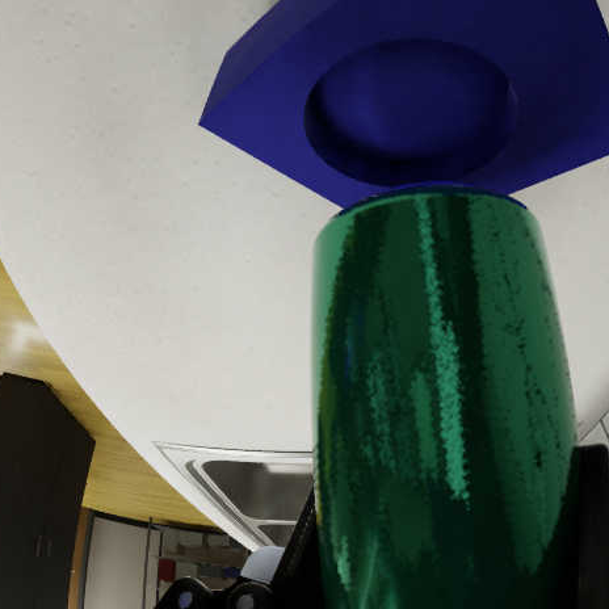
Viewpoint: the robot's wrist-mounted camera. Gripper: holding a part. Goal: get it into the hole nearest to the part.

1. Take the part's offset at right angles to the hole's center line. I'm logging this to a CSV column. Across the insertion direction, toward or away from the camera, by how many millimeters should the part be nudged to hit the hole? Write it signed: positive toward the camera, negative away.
11
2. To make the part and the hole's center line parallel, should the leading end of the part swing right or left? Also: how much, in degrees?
right, 1 deg
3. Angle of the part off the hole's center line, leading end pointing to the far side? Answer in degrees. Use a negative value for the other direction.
-2
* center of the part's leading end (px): [426, 230]
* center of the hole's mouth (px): [411, 126]
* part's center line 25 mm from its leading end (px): [435, 325]
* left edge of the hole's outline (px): [307, 137]
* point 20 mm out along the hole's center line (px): [416, 186]
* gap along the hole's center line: 2.6 cm
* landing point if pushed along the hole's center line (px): [419, 151]
